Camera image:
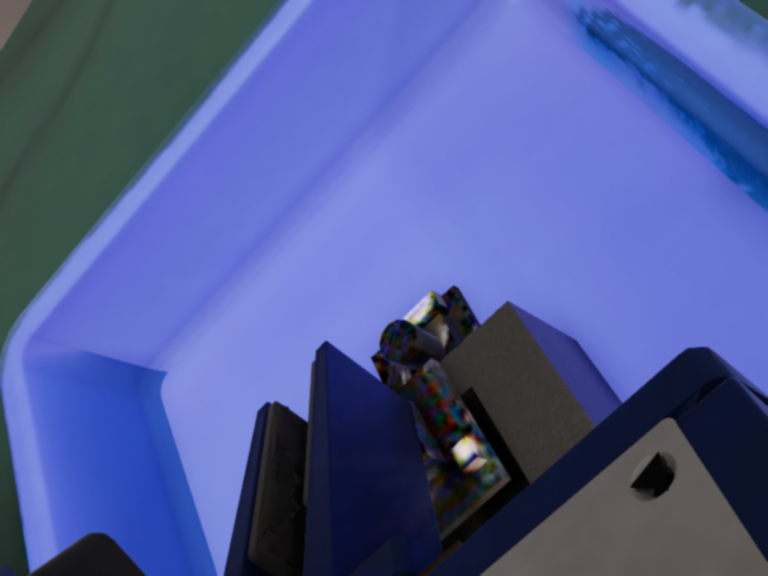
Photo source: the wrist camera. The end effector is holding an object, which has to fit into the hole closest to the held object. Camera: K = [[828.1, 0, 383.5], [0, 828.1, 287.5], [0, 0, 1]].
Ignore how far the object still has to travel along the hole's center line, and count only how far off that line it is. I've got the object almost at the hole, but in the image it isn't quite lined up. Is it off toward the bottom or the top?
top

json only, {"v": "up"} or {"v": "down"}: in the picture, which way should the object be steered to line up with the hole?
{"v": "down"}

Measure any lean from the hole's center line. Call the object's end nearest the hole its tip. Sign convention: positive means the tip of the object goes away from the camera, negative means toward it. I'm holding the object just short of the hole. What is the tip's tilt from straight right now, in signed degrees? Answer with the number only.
-2

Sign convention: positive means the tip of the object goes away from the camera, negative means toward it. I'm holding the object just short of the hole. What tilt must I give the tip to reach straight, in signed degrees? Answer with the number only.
2

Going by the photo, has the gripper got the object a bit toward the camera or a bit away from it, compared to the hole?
A bit away from the camera, 9.7 mm.

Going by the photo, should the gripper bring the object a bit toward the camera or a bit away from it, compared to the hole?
A bit toward the camera, 9.7 mm.

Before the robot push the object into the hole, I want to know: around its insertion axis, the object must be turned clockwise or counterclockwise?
Clockwise

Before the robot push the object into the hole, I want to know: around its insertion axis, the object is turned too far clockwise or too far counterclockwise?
Too far counterclockwise
